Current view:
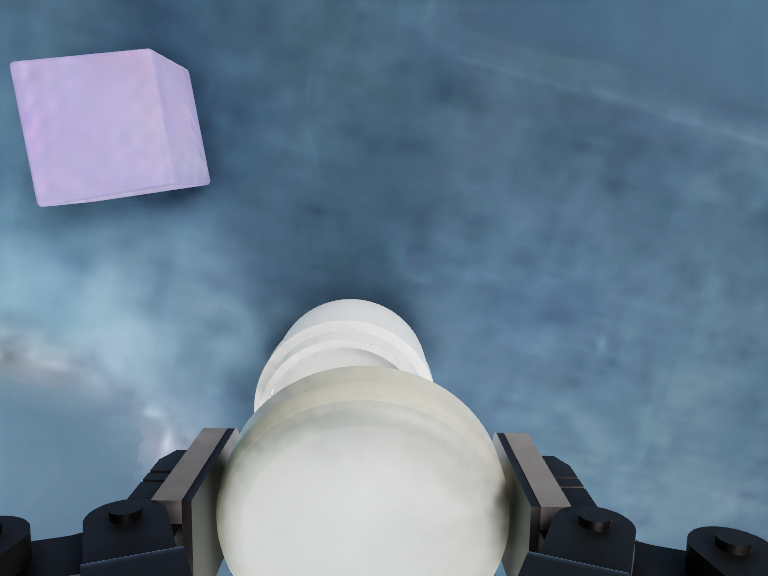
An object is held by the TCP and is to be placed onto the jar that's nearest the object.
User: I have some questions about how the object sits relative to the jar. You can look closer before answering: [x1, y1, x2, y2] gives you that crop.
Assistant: [180, 156, 600, 576]
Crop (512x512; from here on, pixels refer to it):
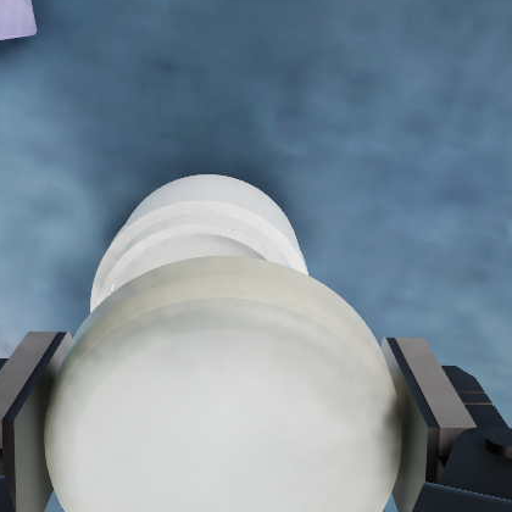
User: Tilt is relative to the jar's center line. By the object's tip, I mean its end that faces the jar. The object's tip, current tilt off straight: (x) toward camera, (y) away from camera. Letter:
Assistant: x
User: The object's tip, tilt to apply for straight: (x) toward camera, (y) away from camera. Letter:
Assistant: y
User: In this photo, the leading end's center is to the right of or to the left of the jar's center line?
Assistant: Right
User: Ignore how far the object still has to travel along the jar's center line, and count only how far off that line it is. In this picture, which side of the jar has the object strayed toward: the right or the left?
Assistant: It has strayed toward the right.
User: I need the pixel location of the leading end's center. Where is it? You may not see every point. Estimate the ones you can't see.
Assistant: [224, 409]
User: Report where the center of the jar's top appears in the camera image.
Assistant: [199, 327]
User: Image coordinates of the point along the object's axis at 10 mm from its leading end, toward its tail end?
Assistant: [223, 446]
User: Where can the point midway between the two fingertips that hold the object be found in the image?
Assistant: [226, 394]
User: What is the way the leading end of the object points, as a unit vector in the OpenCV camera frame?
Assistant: [0.00, -0.28, 0.96]
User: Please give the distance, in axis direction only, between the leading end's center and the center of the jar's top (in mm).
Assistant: 38.5 mm
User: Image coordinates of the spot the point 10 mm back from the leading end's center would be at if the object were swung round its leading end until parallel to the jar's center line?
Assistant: [223, 438]
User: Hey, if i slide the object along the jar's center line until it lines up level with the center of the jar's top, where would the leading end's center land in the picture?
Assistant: [228, 327]
